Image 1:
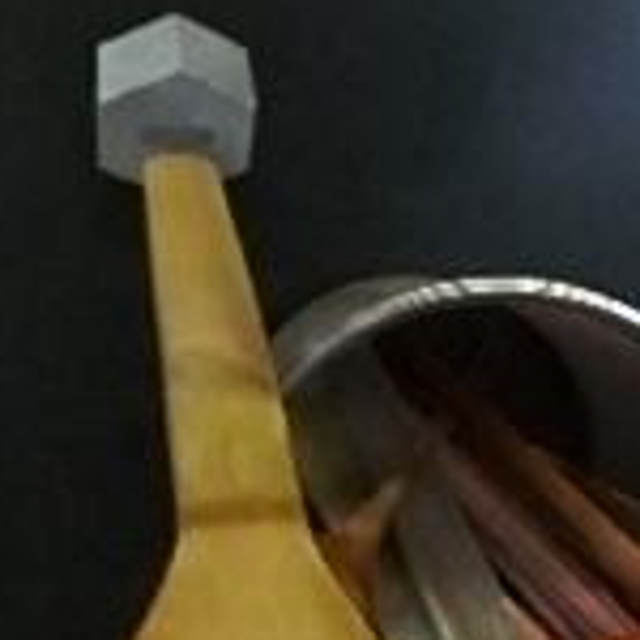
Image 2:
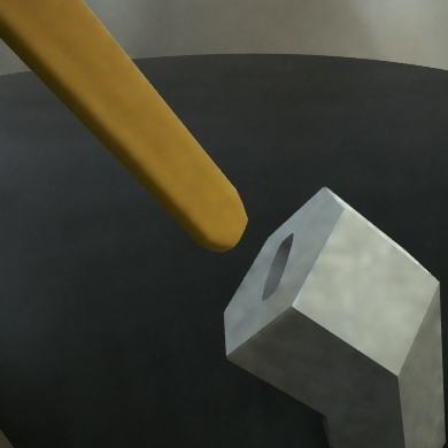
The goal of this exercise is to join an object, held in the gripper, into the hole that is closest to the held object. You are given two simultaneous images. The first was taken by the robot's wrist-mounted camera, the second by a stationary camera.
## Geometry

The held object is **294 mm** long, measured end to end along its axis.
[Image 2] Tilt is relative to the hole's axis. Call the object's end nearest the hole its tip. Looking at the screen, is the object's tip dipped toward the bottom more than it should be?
Yes
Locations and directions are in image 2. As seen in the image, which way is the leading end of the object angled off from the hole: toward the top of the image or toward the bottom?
bottom
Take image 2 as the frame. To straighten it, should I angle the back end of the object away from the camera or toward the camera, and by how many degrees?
Away from the camera, 10 degrees
